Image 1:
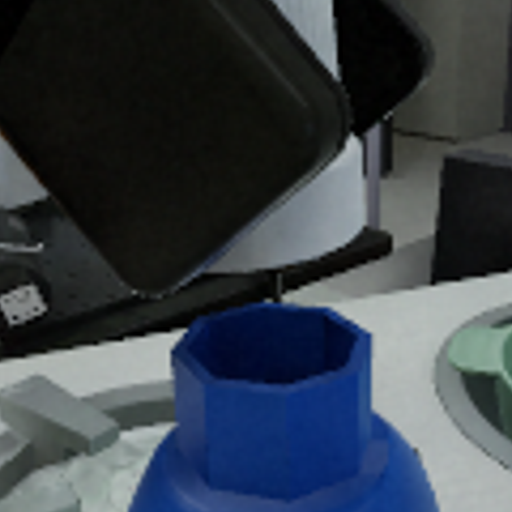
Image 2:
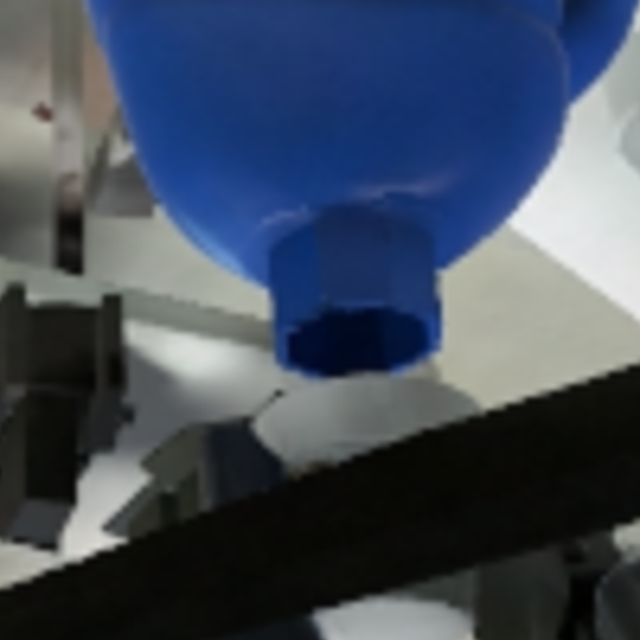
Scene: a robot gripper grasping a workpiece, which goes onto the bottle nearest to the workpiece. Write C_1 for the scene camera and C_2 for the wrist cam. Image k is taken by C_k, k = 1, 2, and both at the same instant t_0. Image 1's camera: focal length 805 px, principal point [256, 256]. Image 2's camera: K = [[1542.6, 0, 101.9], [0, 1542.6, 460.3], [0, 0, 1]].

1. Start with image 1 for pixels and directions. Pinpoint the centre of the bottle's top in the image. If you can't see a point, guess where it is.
[272, 342]
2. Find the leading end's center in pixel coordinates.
[229, 223]
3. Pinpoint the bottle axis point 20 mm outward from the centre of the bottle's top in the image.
[266, 142]
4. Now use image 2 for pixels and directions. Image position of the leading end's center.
[367, 424]
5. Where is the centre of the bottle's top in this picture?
[357, 343]
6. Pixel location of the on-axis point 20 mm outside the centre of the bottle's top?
[373, 506]
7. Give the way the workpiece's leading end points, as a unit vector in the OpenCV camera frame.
[0.00, -0.91, 0.41]
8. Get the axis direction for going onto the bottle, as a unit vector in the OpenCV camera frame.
[-0.02, -0.91, 0.42]
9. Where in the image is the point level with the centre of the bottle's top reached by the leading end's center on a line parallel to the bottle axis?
[357, 326]
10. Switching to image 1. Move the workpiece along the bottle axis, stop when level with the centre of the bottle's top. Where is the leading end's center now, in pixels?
[235, 338]
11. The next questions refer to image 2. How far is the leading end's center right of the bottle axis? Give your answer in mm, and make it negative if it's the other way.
0
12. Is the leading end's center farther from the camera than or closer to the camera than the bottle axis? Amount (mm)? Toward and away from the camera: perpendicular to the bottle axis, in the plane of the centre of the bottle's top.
closer, 4 mm
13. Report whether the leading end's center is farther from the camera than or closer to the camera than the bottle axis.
closer
